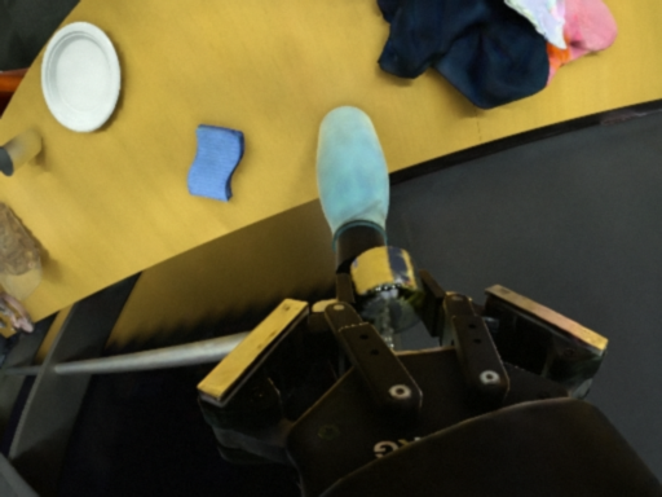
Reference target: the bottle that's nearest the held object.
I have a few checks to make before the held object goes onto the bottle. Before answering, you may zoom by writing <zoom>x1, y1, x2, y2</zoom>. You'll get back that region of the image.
<zoom>310, 180, 500, 370</zoom>
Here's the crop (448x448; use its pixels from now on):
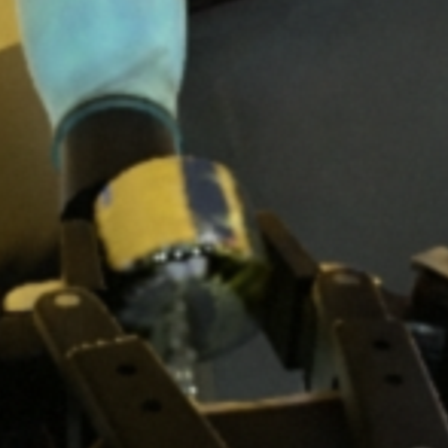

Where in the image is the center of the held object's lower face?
(171, 220)

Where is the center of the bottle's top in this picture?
(124, 224)

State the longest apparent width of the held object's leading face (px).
162

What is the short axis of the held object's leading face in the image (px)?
120

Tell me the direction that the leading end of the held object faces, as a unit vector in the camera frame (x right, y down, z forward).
[0.00, -0.60, 0.80]

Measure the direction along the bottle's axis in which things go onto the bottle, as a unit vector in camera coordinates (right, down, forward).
[0.00, -0.66, 0.75]

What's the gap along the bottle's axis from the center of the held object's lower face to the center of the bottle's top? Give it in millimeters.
10.0 mm

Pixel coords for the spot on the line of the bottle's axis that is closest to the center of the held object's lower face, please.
(127, 253)

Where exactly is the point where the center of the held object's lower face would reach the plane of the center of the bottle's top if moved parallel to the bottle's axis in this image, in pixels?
(166, 191)

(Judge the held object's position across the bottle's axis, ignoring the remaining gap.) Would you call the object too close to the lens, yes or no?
Yes

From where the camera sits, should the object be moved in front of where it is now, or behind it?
behind

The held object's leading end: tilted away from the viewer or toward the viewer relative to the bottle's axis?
away

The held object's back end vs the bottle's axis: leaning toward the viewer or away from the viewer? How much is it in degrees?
4° toward
